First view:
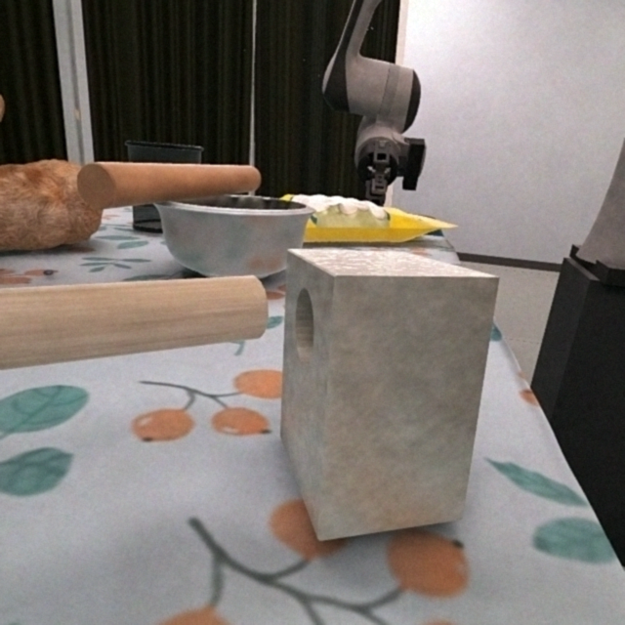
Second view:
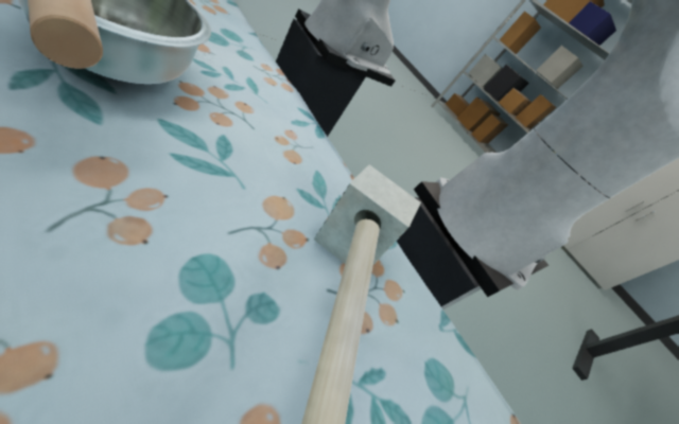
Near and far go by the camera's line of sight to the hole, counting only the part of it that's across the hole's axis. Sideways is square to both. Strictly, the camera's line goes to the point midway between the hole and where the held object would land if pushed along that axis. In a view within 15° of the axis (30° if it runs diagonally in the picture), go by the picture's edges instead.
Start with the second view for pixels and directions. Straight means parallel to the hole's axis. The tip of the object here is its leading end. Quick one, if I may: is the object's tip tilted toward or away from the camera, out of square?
Toward
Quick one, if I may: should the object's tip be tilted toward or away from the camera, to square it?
Away
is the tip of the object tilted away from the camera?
no
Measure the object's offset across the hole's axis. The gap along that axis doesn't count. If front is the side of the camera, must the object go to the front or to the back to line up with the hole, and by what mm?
To the back, 6 mm.
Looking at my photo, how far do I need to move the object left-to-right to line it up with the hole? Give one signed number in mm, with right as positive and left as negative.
-2 mm
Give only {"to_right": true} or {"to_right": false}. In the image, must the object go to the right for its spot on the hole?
{"to_right": false}
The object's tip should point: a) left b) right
b
